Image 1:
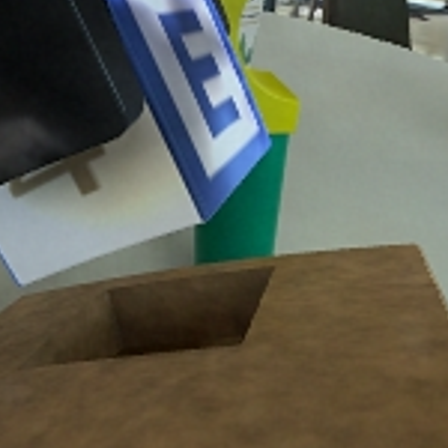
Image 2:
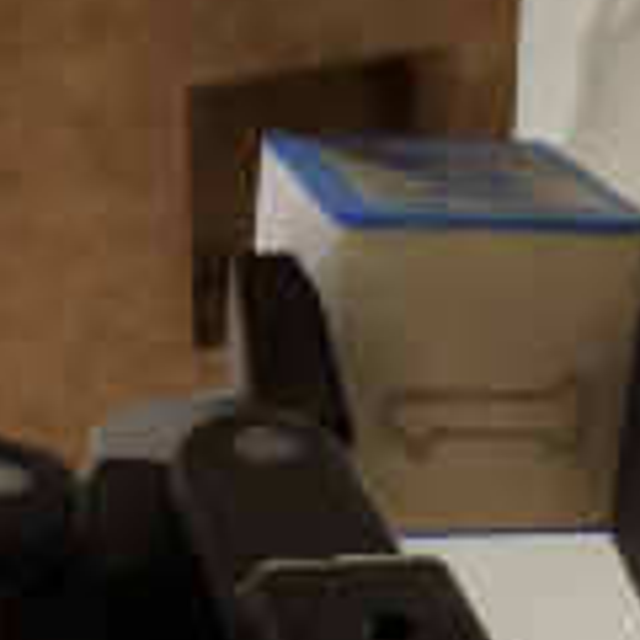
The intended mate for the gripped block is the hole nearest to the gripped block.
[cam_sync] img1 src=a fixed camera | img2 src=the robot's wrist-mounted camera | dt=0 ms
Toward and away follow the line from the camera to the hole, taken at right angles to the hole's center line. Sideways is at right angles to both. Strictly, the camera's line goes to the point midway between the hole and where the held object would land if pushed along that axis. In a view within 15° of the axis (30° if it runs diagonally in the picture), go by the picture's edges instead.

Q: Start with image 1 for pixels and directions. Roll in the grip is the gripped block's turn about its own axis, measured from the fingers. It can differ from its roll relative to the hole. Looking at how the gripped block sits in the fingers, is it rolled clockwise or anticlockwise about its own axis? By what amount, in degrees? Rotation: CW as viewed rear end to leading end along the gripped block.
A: clockwise, 1 deg
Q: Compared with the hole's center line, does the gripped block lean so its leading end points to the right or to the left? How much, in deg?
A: right, 13 deg
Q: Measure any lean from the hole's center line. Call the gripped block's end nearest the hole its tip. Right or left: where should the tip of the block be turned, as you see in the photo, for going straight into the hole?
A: left
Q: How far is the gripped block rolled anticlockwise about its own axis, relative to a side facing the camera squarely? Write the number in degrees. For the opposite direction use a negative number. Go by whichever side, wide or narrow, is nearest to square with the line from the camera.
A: -31
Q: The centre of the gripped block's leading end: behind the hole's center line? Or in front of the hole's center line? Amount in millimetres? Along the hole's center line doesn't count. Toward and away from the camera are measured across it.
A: 0.0 mm
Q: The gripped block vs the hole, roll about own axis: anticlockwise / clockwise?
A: clockwise
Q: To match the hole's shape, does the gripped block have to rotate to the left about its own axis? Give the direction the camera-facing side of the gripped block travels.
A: no
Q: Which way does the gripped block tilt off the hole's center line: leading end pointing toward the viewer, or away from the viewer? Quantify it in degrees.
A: away, 5 deg
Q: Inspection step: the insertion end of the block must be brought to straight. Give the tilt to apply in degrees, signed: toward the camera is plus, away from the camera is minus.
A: 5°
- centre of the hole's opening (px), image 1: (156, 310)
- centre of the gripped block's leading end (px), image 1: (150, 208)
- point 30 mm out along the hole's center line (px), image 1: (109, 107)
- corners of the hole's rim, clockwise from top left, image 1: (15, 370), (104, 289), (275, 265), (241, 345)
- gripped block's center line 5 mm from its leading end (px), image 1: (135, 176)
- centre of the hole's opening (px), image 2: (327, 199)
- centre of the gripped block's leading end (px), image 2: (393, 278)
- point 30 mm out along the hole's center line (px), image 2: (452, 331)
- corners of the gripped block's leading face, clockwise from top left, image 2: (261, 130), (547, 139), (512, 415), (237, 416)
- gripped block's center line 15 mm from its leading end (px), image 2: (436, 327)
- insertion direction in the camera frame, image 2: [-0.26, -0.44, 0.86]
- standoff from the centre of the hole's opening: 14.8 mm
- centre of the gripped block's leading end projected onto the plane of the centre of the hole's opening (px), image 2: (335, 216)
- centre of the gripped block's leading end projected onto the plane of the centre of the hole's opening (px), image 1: (173, 305)
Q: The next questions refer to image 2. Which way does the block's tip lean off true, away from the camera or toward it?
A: Away
